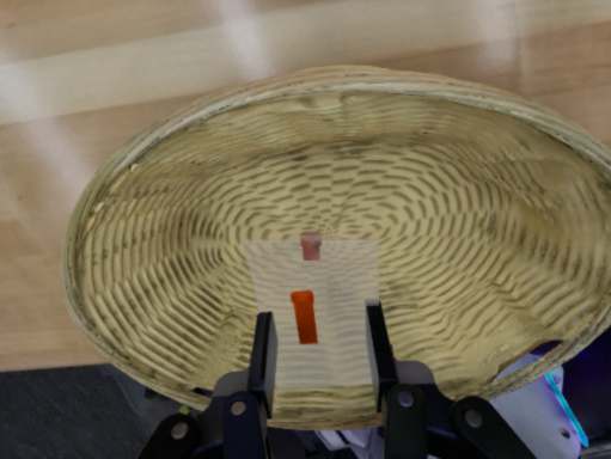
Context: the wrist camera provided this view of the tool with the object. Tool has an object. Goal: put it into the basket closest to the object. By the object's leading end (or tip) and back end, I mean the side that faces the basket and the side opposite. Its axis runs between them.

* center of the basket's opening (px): (329, 294)
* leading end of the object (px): (320, 322)
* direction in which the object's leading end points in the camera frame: [0.04, -0.56, 0.83]
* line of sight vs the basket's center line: 38.8°
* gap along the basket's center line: 3.9 mm
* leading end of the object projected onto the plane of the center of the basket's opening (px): (320, 316)
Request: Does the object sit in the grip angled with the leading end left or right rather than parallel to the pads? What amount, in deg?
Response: Unclear from this view: probably between 38.0° left and 11.0° right. I'd look again from closer, or from another side.
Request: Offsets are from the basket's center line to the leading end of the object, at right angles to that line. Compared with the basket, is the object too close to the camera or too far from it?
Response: Too far
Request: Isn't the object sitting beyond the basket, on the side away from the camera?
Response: Yes
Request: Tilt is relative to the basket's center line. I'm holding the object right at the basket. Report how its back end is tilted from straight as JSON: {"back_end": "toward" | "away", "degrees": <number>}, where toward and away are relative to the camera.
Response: {"back_end": "away", "degrees": 5.0}
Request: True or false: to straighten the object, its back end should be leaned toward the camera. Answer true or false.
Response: true
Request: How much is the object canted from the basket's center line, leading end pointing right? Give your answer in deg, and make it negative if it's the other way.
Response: -0.5
